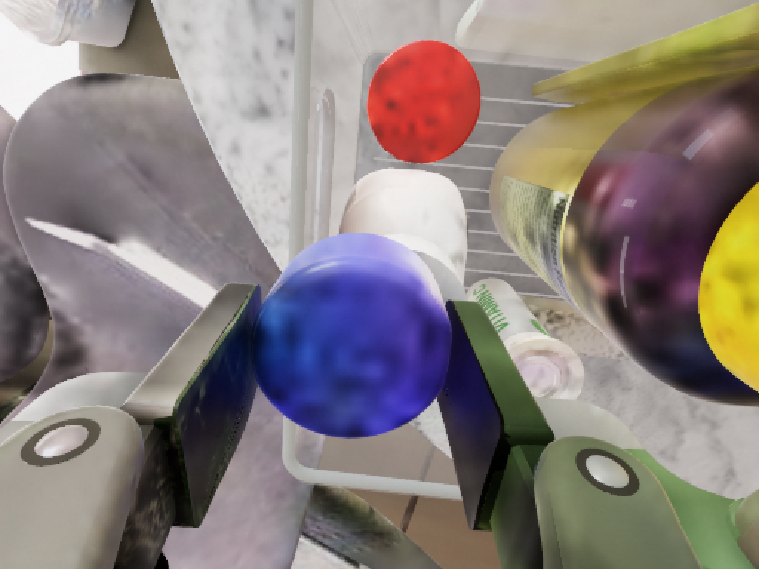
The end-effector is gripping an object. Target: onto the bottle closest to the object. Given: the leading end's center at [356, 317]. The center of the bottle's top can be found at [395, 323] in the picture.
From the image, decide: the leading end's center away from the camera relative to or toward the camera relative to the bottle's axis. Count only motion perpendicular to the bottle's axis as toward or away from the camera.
Toward

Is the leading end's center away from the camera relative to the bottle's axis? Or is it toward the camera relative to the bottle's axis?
Toward

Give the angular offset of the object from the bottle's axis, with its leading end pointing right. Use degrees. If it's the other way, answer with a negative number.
-3.7

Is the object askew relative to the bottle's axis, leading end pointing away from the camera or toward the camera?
Toward

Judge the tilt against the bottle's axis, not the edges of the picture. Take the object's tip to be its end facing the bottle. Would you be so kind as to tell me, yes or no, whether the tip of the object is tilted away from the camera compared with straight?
No
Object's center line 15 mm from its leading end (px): [353, 355]
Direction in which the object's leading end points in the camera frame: [-0.01, -0.41, 0.91]
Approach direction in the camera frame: [0.05, -0.32, 0.95]
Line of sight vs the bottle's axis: 24.0°
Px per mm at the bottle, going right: 4.2
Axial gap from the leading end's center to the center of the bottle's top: 5.2 mm
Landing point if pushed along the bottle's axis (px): [358, 308]
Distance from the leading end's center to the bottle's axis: 9.4 mm
